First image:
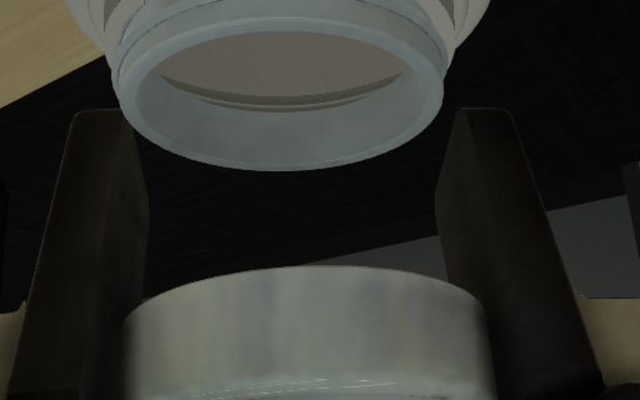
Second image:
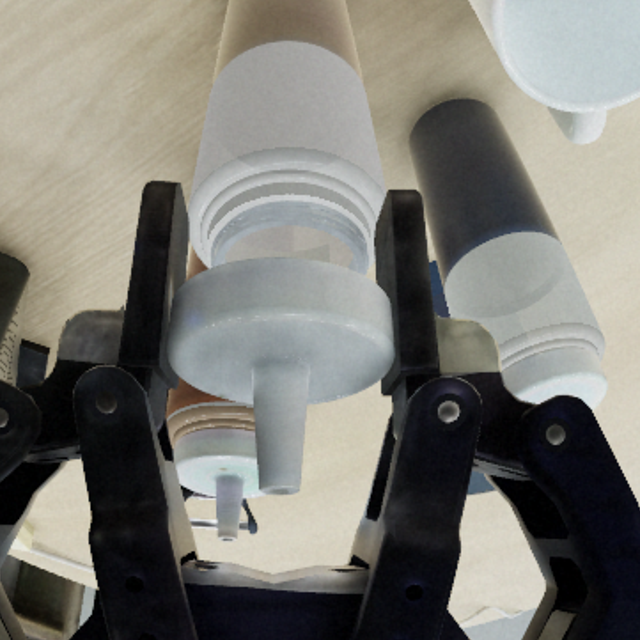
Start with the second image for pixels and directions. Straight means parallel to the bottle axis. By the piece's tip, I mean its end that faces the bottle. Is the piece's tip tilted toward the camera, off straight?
Yes.

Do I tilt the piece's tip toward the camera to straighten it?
No.

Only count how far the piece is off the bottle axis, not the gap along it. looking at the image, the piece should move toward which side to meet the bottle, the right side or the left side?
the right side

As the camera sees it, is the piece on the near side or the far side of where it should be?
the near side

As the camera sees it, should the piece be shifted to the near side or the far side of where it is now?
the far side

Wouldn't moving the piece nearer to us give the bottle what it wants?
No
